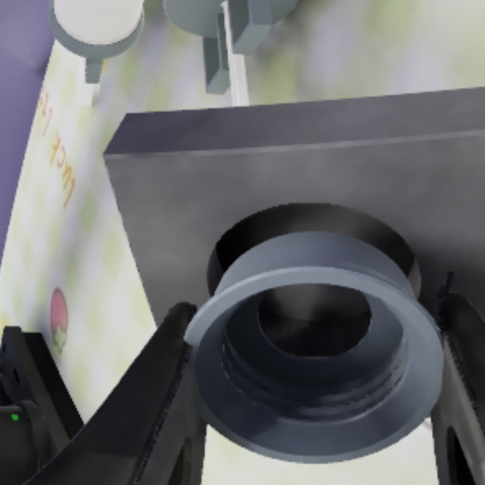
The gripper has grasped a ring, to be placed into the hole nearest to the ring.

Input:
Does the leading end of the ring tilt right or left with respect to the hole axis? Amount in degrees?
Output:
Left, 1°
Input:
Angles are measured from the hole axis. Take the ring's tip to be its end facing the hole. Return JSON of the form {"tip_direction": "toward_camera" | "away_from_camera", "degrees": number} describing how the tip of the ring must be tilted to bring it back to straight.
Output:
{"tip_direction": "toward_camera", "degrees": 10}
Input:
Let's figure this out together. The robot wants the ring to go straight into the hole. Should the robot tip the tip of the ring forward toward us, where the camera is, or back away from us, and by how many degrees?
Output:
Forward toward us, 10 degrees.
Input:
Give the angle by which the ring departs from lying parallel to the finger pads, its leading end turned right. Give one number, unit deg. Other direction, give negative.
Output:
0
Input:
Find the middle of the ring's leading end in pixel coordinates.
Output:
[314, 315]
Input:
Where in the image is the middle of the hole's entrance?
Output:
[313, 287]
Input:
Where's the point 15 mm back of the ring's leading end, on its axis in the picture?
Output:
[313, 377]
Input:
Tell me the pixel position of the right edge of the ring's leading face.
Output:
[415, 317]
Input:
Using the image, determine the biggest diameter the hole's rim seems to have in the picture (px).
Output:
214 px
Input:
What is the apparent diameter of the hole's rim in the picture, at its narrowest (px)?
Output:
153 px
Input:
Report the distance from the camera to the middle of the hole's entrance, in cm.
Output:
11.3 cm
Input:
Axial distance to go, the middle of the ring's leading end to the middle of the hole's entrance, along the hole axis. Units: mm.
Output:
6.3 mm
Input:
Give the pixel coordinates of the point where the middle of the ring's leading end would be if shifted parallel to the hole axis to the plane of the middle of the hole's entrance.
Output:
[316, 287]
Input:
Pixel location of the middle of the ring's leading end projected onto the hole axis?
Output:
[311, 314]
